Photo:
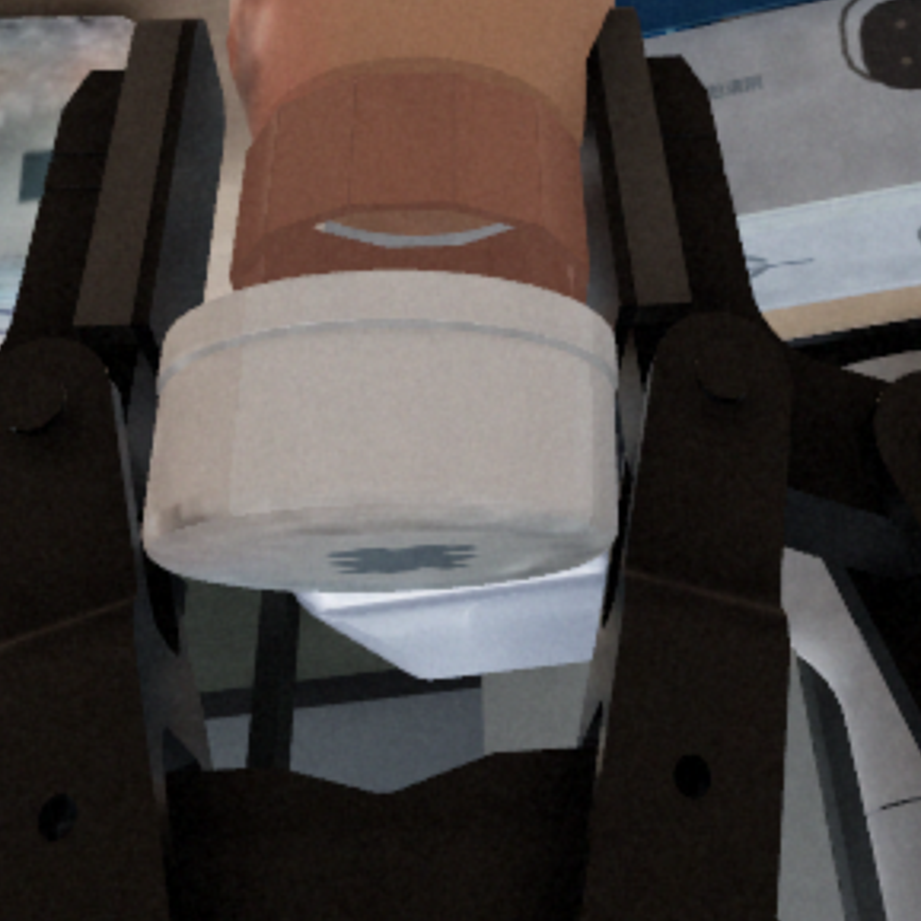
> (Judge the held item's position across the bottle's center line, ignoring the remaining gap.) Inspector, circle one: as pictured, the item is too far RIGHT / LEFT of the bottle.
Left
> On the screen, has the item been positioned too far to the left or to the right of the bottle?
It has been positioned too far to the left.
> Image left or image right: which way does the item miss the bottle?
Image left
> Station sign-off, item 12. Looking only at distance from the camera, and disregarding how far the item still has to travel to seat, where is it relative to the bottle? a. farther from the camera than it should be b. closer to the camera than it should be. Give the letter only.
b
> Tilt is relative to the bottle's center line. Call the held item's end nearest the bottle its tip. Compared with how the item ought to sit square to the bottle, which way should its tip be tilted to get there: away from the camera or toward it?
Away from the camera
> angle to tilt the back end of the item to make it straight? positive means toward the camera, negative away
+7°
